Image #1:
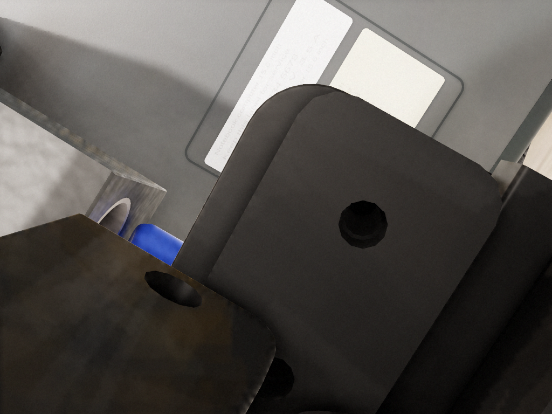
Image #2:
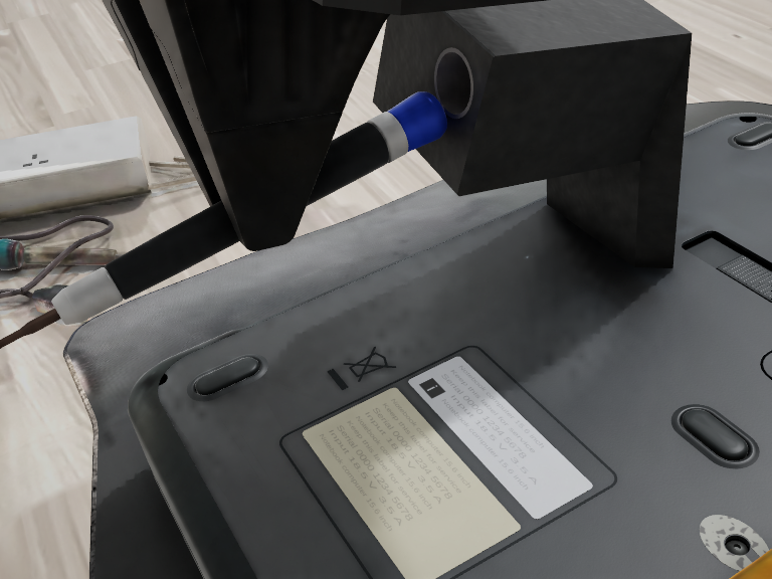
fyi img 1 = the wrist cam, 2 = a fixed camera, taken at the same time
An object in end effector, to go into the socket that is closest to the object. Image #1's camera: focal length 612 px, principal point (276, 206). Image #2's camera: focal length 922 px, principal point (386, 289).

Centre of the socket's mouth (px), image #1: (102, 237)
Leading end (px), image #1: (126, 248)
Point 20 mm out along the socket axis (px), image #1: (201, 299)
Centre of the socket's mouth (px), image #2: (453, 83)
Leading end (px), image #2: (435, 111)
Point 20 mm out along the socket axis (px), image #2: (377, 93)
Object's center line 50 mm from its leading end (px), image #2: (250, 210)
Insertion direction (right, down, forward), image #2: [0.86, -0.21, 0.46]
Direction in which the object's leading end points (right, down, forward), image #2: [0.83, -0.49, 0.28]
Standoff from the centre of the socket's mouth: 3 mm
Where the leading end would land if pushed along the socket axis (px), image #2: (445, 109)
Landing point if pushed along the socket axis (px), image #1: (113, 240)
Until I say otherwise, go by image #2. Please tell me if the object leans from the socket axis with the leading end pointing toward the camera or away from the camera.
Toward
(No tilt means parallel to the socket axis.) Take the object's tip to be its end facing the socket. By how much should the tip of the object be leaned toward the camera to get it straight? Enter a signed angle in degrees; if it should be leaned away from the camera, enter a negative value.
-6°
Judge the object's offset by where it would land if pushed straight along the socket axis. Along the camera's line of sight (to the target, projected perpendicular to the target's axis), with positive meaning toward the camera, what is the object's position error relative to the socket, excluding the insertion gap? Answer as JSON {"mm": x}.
{"mm": -5}
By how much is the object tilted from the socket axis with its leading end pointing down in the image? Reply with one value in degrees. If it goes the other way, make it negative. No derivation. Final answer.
-18
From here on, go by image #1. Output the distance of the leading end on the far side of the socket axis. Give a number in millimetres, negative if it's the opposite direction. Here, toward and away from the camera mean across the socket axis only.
7
